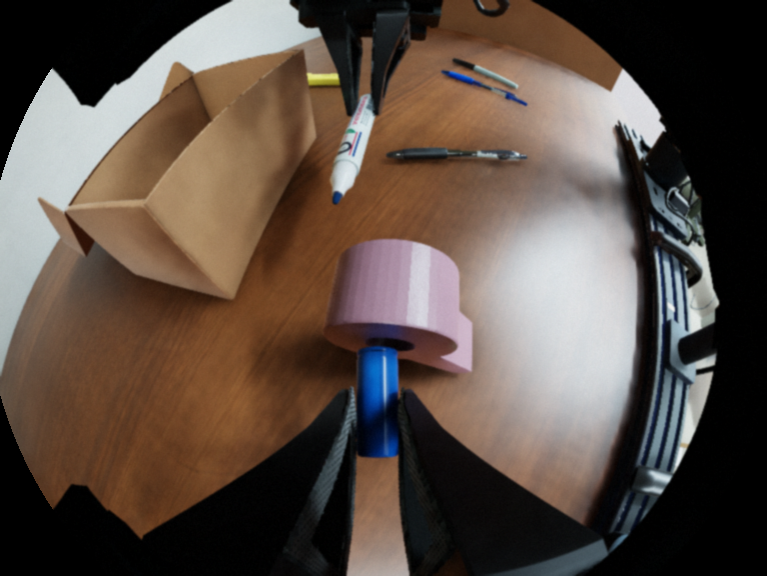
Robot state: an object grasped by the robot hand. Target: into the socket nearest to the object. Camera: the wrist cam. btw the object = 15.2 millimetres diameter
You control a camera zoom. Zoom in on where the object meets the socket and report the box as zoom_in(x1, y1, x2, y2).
zoom_in(290, 290, 470, 470)
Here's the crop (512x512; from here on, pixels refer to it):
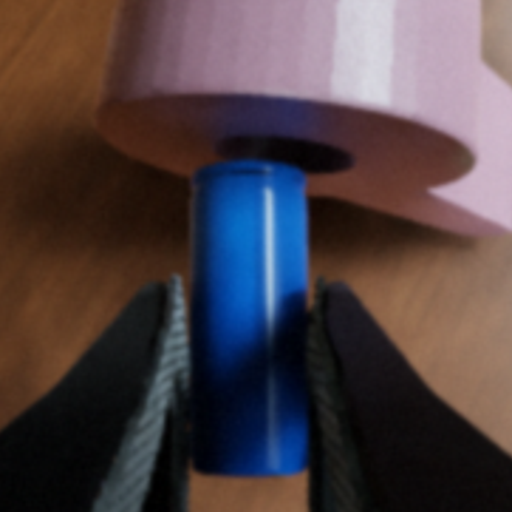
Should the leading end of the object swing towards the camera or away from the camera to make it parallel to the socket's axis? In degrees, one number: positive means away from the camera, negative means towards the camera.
-4.4
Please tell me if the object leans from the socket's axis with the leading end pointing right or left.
Left
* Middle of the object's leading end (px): (248, 177)
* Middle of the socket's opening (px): (283, 156)
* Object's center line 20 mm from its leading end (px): (248, 330)
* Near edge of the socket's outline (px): (287, 137)
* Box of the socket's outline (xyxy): [210, 135, 357, 174]
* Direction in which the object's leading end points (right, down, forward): [-0.01, -0.87, 0.50]
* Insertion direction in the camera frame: [0.11, -0.89, 0.43]
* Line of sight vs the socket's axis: 76.0°
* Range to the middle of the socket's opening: 10.6 cm
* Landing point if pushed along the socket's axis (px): (251, 148)
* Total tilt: 8.1°
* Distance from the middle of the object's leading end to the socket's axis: 5.0 mm
